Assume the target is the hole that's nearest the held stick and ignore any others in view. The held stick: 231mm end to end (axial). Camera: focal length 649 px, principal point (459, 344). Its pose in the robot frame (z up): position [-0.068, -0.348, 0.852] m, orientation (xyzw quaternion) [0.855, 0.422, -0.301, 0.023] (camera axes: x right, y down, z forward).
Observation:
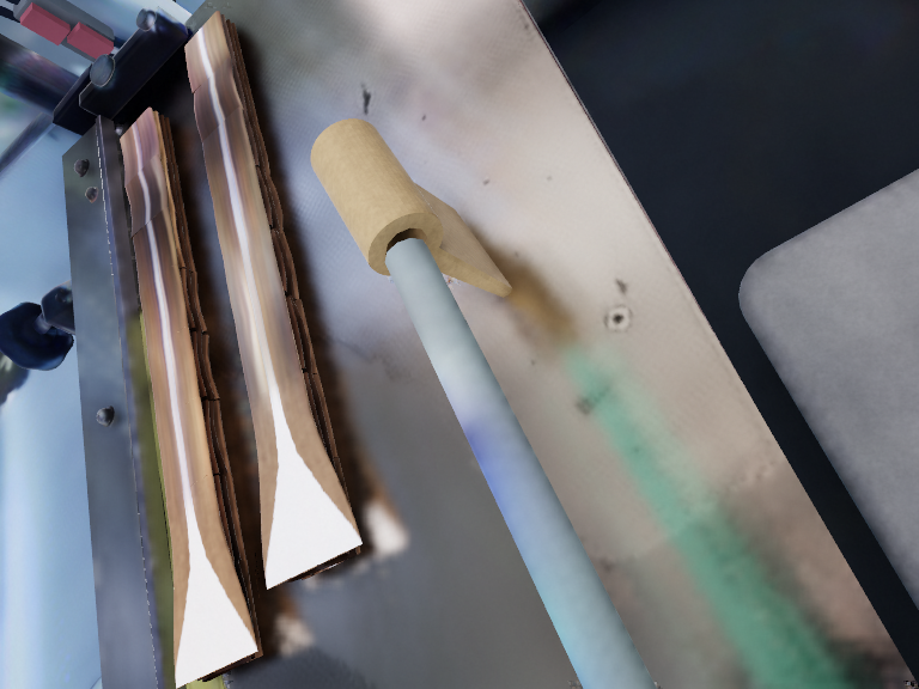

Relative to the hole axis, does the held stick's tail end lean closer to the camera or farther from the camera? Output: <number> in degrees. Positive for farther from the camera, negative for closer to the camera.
0
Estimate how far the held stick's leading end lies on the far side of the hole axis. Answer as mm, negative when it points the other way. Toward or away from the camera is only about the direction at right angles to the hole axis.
-7.6
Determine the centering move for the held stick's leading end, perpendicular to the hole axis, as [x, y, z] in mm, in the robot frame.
[0.0, -1.1, -7.7]
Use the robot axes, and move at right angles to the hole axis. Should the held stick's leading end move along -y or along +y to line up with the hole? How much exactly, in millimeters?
1.1 mm -y
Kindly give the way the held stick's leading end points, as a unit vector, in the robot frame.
[-1.00, 0.08, -0.02]
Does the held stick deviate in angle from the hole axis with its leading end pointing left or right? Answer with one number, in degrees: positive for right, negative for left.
5
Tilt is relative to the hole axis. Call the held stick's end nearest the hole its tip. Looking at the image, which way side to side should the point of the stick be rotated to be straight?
Left
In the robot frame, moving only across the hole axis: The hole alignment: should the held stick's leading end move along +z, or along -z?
-z
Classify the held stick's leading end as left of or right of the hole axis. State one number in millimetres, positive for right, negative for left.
-1.4
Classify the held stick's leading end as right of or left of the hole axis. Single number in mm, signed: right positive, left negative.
-1.4
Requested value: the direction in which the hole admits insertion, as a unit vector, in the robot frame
[-1.00, 0.00, 0.00]
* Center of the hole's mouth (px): (406, 245)
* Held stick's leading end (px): (406, 254)
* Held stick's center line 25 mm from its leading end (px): (439, 322)
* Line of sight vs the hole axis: 51 degrees
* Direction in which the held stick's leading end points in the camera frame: [-0.39, -0.78, 0.49]
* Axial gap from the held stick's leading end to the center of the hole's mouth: 9.0 mm
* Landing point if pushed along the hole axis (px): (393, 233)
